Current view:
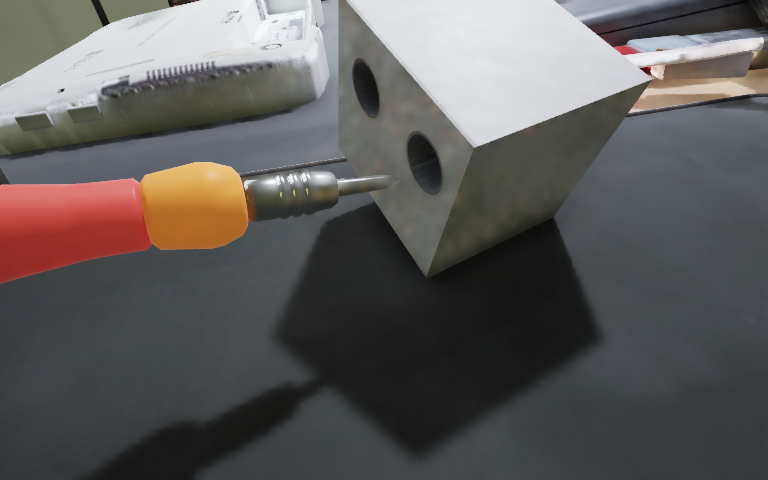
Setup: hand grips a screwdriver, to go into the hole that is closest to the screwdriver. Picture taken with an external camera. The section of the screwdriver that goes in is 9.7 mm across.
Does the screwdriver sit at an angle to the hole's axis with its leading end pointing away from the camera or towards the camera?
Away
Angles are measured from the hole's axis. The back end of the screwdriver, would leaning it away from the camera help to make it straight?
Yes
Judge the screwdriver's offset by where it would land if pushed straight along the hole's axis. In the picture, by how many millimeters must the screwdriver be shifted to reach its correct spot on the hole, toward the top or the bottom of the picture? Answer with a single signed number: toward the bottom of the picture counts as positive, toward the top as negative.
-1.4 mm
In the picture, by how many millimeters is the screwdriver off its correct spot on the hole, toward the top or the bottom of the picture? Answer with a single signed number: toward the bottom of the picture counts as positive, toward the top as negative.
+1.4 mm
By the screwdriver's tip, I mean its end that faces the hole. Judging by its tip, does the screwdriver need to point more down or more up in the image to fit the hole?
up
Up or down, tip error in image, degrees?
Down 12°
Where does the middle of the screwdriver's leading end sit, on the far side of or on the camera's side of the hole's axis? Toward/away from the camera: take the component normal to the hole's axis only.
Far side
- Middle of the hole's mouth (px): (423, 163)
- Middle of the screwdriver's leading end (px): (399, 179)
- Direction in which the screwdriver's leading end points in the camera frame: [0.90, -0.17, 0.39]
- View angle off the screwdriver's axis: 64°
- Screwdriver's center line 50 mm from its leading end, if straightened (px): (177, 265)
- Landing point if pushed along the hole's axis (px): (420, 171)
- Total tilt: 12°
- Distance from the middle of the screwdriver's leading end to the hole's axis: 3.3 mm
